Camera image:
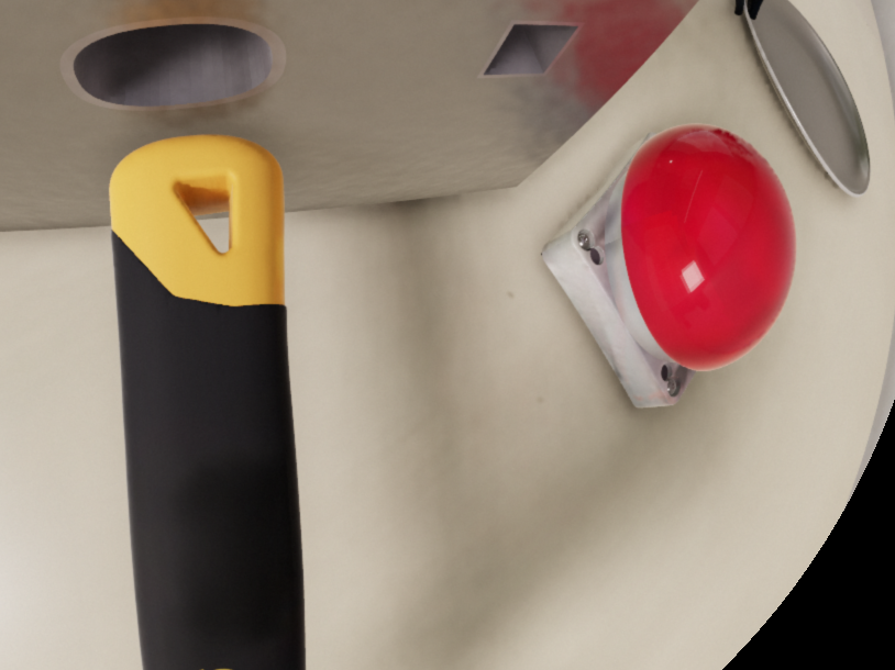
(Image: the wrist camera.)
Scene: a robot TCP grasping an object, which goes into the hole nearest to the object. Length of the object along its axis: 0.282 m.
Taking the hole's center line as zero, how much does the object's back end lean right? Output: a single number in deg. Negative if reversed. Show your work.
Leading end at (194, 151)
50 mm back along its center line: (210, 392)
If it were straight, that would be at (208, 392)
The difference has a component of 2.0 px right
At about 5.4 px/mm, that's 2.0 / 5.4 = 0.4 mm
Its back end leans asin(0.4 / 50) = 0° that way
Final answer: 0
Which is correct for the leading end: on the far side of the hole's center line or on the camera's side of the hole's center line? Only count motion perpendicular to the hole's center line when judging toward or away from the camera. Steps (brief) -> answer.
Leading end at (194, 151), hole at (173, 69)
Gap along the axis ≈ 6.8 mm
Pushed straight in, it lands at (192, 124)
Its miss has a component of 55.2 px away from the camera
Scale that way ≈ 2.68 px/mm
Offset = 55.2 / 2.68 = 20.6 mm
Final answer: Far side
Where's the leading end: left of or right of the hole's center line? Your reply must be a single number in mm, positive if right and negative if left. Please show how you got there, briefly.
Leading end at (194, 151), hole at (173, 69)
Gap along the axis ≈ 6.8 mm
Pushed straight in, it lands at (192, 124)
Its miss has a component of 17.8 px right
Scale that way ≈ 4.92 px/mm
Offset = 17.8 / 4.92 = 3.6 mm
Final answer: 3.6
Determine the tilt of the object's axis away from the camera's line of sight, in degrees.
64
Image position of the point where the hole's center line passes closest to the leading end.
(173, 99)
